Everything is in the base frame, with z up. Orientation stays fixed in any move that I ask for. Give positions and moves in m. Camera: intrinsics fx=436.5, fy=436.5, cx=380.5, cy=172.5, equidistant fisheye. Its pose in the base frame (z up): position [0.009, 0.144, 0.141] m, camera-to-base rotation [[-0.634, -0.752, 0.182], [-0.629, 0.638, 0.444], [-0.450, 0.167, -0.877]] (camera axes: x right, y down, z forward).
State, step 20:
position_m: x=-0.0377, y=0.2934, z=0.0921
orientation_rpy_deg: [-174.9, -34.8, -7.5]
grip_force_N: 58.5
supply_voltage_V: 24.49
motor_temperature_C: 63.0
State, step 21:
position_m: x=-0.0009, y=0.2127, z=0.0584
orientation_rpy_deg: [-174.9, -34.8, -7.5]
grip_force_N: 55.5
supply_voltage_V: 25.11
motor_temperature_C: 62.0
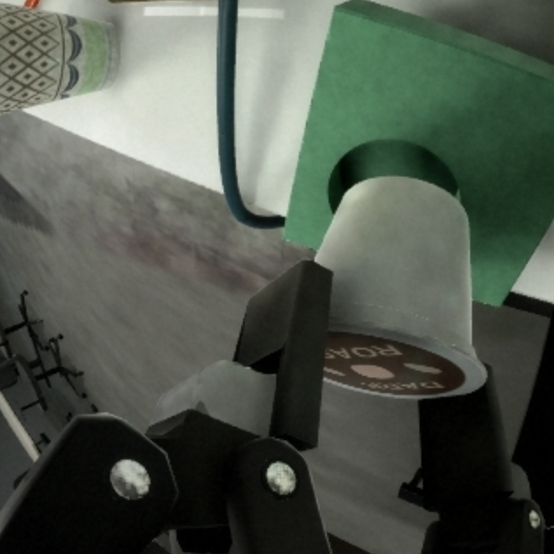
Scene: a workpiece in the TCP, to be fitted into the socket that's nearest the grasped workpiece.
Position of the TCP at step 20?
x=-0.0377, y=0.2934, z=0.0921
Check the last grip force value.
55.5 N
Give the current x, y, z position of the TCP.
x=-0.0009, y=0.2127, z=0.0584
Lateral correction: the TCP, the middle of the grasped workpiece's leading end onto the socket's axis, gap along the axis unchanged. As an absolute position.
x=0.0009, y=0.2184, z=0.0592
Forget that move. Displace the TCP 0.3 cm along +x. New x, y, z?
x=0.0021, y=0.2127, z=0.0584
